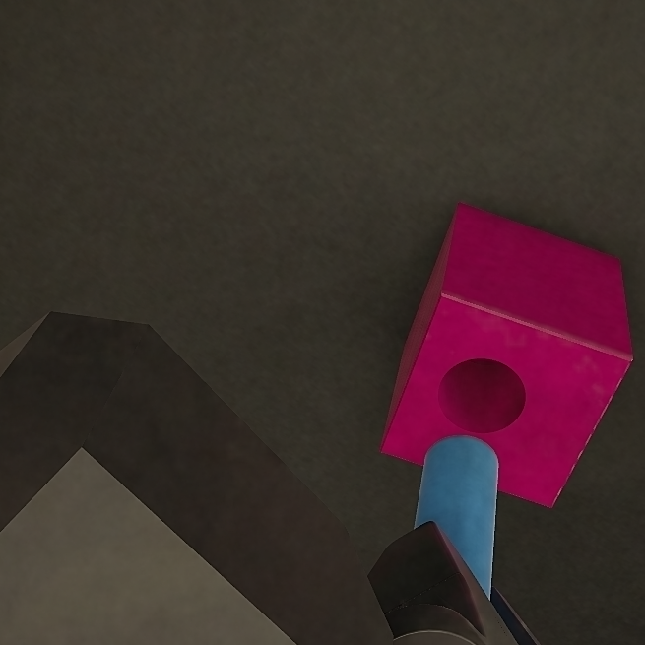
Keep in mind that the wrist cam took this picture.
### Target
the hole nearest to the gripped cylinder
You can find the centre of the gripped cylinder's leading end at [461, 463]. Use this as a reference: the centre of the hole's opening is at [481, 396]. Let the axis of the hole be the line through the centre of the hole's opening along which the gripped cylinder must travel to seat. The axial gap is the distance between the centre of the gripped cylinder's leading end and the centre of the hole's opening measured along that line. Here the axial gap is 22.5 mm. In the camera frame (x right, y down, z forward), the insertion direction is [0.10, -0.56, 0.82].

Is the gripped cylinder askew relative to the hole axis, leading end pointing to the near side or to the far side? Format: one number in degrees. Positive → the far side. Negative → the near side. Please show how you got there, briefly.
Leading end at [461, 463]
20 mm back along its center line: [455, 526]
If it were straight, that would be at [454, 524]
The difference has a component of 1.5 px to the far side
At about 3.77 px/mm, that's 1.5 / 3.77 = 0.4 mm
Its back end leans asin(0.4 / 20) = 1° that way, so its leading end points to the near side
Answer: -1

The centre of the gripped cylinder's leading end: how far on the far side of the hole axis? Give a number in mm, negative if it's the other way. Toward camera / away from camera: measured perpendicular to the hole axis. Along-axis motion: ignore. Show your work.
Leading end at [461, 463], hole at [481, 396]
Gap along the axis ≈ 22.5 mm
Pushed straight in, it lands at [468, 404]
Its miss has a component of 9.0 px to the far side
Scale that way ≈ 3.52 px/mm
Offset = 9.0 / 3.52 = 2.6 mm
Answer: 2.6

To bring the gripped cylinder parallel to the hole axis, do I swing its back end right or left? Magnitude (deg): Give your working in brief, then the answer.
Leading end at [461, 463]
20 mm back along its center line: [455, 526]
If it were straight, that would be at [454, 524]
The difference has a component of 0.6 px right
At about 5.01 px/mm, that's 0.6 / 5.01 = 0.1 mm
Its back end leans asin(0.1 / 20) = 0° that way
Answer: 0°

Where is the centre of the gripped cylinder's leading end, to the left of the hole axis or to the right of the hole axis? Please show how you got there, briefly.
Leading end at [461, 463], hole at [481, 396]
Gap along the axis ≈ 22.5 mm
Pushed straight in, it lands at [468, 404]
Its miss has a component of 11.7 px left
Scale that way ≈ 4.27 px/mm
Offset = 11.7 / 4.27 = 2.7 mm
Answer: Left

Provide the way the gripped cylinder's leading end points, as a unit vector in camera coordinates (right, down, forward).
[0.10, -0.58, 0.81]
